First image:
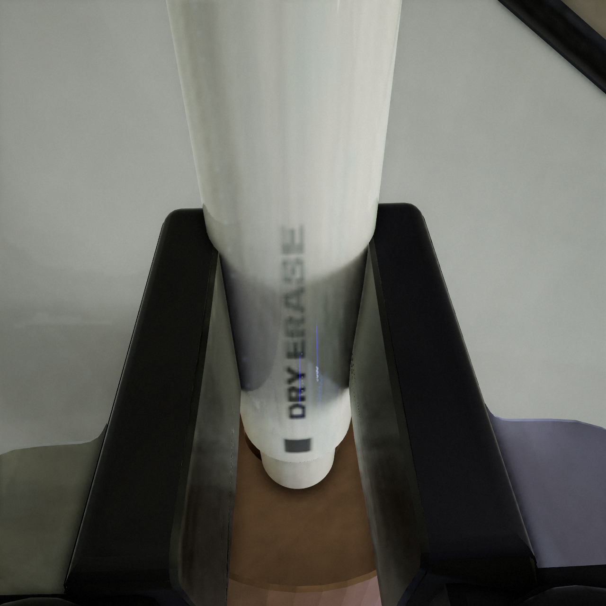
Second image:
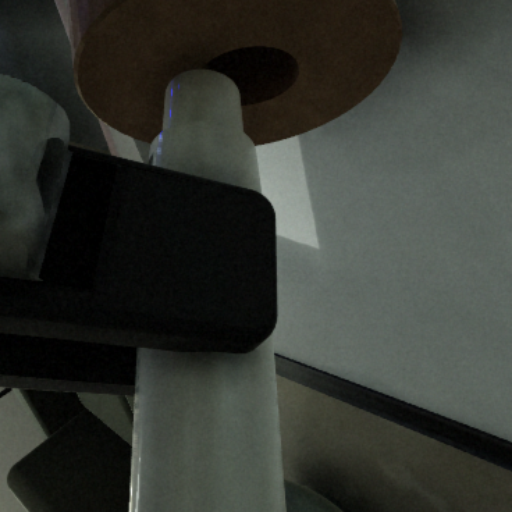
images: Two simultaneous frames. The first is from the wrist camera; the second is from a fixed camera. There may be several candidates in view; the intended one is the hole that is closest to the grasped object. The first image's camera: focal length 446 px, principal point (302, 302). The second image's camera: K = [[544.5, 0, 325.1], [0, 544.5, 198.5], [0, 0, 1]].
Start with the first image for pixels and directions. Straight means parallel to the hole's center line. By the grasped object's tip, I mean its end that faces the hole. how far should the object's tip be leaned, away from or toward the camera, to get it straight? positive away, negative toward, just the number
-12.7°

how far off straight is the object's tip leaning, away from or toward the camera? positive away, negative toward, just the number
+12.7°

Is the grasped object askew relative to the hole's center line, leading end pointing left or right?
right

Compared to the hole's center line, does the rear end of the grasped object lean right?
no

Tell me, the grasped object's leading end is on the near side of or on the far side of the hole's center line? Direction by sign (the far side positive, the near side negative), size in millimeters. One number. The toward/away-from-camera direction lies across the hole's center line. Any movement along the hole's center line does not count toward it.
-9.7

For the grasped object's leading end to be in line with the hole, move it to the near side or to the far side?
far side

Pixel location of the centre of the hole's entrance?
(292, 431)

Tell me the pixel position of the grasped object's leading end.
(297, 455)

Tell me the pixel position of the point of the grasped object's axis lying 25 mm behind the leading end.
(295, 369)

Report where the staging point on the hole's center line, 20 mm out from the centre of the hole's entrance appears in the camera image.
(305, 354)

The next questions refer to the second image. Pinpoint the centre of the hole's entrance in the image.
(248, 78)

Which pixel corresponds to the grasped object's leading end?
(203, 93)

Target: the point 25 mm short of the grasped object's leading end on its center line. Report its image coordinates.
(204, 209)

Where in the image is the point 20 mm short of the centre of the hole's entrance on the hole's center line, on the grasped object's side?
(268, 171)

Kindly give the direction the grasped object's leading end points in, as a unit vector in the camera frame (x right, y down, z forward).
[-0.13, -0.84, 0.53]

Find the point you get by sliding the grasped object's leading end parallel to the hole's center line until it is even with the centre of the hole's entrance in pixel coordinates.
(199, 73)

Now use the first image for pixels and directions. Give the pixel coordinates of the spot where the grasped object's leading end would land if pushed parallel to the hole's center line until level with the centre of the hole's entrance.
(295, 471)

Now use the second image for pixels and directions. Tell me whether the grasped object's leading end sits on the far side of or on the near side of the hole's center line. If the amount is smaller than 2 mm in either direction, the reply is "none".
near side
